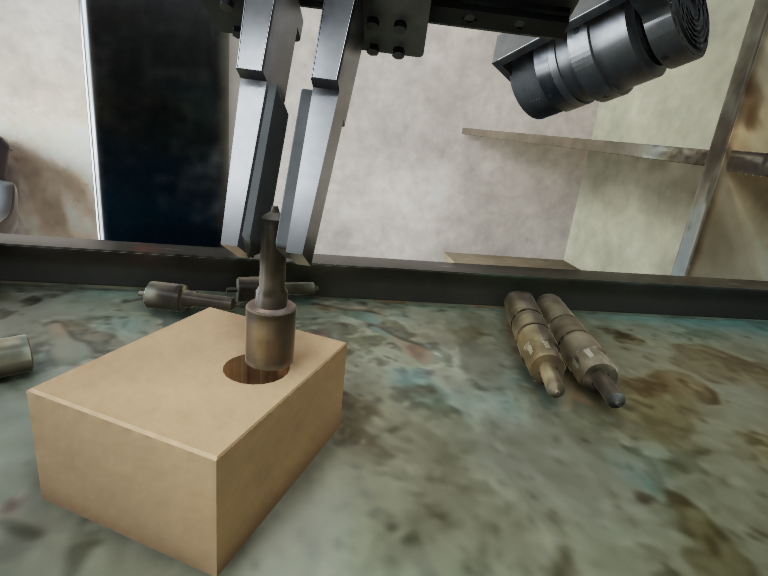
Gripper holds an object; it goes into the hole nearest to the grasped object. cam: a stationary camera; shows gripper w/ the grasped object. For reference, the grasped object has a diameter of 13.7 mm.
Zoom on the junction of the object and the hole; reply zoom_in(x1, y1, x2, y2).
zoom_in(110, 140, 400, 430)
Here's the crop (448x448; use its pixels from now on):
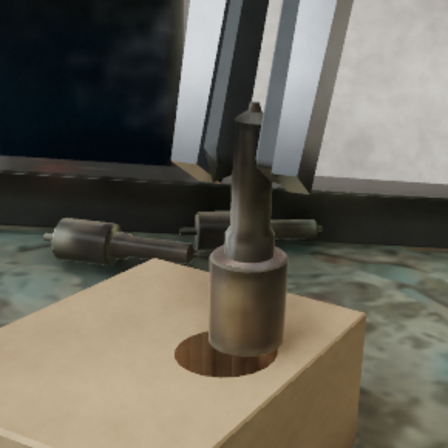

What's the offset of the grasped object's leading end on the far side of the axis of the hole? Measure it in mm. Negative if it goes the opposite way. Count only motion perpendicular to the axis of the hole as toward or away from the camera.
4

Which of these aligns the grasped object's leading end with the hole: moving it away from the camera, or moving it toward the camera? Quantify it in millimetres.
4 mm toward

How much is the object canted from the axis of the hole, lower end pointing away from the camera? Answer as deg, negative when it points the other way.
1

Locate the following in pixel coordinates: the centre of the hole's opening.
[226, 351]

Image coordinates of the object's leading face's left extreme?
[208, 339]

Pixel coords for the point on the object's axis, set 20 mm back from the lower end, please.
[250, 240]

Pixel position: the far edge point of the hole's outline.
[228, 329]

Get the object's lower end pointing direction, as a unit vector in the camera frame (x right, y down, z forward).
[-0.11, 0.94, 0.33]

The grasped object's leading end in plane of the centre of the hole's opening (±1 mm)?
Yes

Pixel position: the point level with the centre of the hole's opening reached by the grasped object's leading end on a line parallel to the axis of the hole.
[246, 341]

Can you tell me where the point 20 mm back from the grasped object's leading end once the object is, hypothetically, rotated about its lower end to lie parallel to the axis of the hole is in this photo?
[250, 240]
